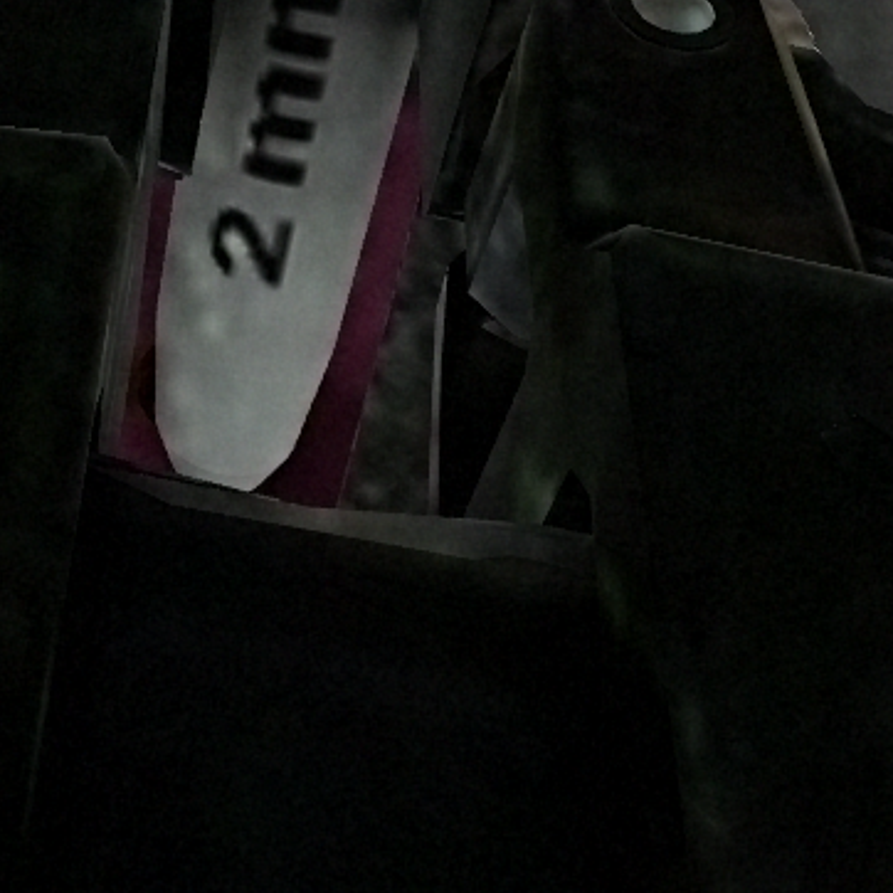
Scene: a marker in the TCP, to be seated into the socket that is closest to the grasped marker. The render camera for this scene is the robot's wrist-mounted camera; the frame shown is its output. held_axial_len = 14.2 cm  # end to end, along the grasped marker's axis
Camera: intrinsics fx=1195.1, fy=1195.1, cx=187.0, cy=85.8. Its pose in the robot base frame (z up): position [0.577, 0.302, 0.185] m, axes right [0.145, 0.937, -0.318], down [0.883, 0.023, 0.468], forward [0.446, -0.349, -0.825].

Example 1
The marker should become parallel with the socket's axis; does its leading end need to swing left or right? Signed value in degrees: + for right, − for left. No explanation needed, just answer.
0
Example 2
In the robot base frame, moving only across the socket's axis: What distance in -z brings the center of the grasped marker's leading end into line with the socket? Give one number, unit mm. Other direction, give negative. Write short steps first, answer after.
Move right ≈ -0.8 mm, along [0.26, 0.95, -0.17]
Move away from the camera ≈ 12.3 mm, along [-0.04, -0.16, -0.99]
z: -0.8 × -0.17 + 12.3 × -0.99 = -12.0 mm
Final answer: 12.0
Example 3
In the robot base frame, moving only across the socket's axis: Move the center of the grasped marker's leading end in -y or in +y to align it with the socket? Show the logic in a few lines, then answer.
Move right ≈ -0.8 mm, along [0.26, 0.95, -0.17]
Move away from the camera ≈ 12.3 mm, along [-0.04, -0.16, -0.99]
y: -0.8 × 0.95 + 12.3 × -0.16 = -2.7 mm
Final answer: -y
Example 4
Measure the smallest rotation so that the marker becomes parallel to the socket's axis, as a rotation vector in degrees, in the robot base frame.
[1, 3, 0]
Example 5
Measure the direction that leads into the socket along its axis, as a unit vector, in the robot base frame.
[0.96, -0.26, 0.00]
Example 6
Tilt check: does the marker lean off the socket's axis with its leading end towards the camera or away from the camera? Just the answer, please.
Towards
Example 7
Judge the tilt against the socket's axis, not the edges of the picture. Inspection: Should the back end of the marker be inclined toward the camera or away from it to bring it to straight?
The back end should be inclined 3° toward the camera.
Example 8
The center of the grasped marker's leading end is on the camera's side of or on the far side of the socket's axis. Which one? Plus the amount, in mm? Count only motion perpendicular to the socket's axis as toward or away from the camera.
12.3 mm to the camera's side
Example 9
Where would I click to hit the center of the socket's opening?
[224, 388]
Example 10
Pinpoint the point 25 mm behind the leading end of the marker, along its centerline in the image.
[250, 286]
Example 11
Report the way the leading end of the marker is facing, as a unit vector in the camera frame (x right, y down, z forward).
[-0.12, 0.87, 0.48]
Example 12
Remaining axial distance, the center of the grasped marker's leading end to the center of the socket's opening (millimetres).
1.0 mm
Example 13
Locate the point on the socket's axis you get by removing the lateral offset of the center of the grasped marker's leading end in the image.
[225, 382]
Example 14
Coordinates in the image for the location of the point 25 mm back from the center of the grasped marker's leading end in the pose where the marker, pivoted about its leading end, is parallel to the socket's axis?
[247, 293]
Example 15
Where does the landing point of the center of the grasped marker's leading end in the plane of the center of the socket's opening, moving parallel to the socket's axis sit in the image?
[216, 469]
